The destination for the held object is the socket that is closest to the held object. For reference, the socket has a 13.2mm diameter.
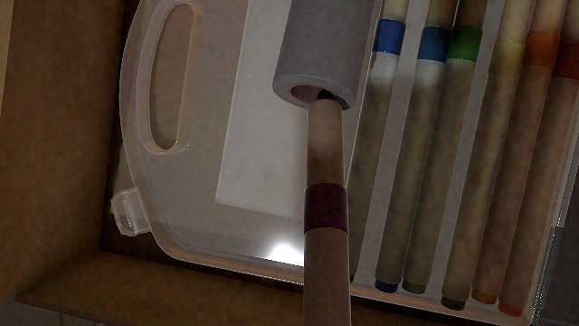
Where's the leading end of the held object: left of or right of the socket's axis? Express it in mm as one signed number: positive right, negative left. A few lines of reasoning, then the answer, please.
Leading end at (324, 107), socket at (313, 95)
Gap along the axis ≈ 4.0 mm
Pushed straight in, it lands at (327, 94)
Its miss has a component of 13.6 px right
Scale that way ≈ 3.51 px/mm
Offset = 13.6 / 3.51 = 3.9 mm
So: 3.9
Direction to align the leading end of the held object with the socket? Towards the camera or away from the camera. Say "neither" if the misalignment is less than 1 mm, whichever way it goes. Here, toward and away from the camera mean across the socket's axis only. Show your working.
Leading end at (324, 107), socket at (313, 95)
Gap along the axis ≈ 4.0 mm
Pushed straight in, it lands at (327, 94)
Its miss has a component of 3.4 px towards the camera
Scale that way ≈ 1.36 px/mm
Offset = 3.4 / 1.36 = 2.5 mm
So: Away
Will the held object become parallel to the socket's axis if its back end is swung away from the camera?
Yes
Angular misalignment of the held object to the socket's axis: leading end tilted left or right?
Left
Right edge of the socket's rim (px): (335, 100)
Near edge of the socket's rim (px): (314, 86)
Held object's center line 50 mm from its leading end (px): (326, 284)
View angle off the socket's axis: 68°
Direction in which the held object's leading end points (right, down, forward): [0.03, -0.87, 0.50]
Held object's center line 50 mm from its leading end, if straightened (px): (287, 288)
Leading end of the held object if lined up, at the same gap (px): (310, 108)
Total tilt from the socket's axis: 18°
